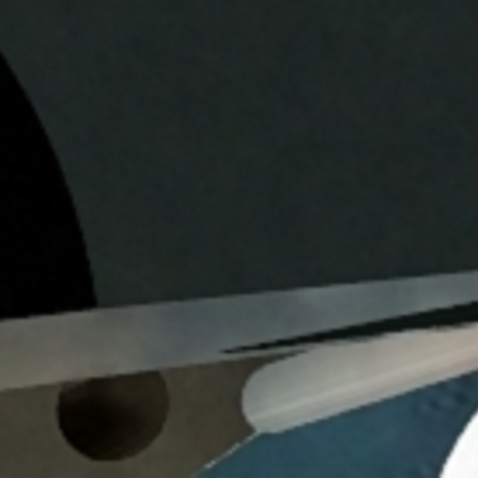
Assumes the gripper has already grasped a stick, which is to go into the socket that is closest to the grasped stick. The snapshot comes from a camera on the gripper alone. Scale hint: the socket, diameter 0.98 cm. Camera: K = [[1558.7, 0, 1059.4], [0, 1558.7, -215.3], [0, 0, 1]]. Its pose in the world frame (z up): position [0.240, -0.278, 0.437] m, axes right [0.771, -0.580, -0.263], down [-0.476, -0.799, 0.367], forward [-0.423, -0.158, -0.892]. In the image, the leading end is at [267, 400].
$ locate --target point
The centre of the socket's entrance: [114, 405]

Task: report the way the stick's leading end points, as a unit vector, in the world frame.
[-0.99, 0.13, -0.01]
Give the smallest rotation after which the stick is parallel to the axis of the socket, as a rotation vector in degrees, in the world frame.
[0, 1, 7]
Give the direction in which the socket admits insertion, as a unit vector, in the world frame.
[-1.00, 0.00, 0.00]
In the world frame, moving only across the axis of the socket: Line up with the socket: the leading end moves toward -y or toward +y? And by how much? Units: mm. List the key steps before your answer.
Move toward the bottom of the picture ≈ -6.5 mm, along [0.00, -0.97, 0.24]
Move further from the camera ≈ -3.7 mm, along [0.00, -0.24, -0.97]
y: -6.5 × -0.97 + -3.7 × -0.24 = 7.2 mm
Answer: +y, 7.2 mm
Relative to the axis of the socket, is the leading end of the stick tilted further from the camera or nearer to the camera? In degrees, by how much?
Nearer, 1 degree
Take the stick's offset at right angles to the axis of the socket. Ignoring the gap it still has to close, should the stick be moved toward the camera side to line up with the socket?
Yes
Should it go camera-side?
Yes.
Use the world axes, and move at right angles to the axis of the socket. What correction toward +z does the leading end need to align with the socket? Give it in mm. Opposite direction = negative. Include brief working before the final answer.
Move toward the bottom of the picture ≈ -6.5 mm, along [0.00, -0.97, 0.24]
Move further from the camera ≈ -3.7 mm, along [0.00, -0.24, -0.97]
z: -6.5 × 0.24 + -3.7 × -0.97 = 2.0 mm
Answer: 2.0
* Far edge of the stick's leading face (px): [294, 383]
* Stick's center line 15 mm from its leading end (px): [377, 364]
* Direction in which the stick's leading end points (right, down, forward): [-0.84, 0.37, 0.41]
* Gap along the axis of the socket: 14.1 mm
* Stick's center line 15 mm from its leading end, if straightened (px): [365, 345]
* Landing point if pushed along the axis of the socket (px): [183, 446]
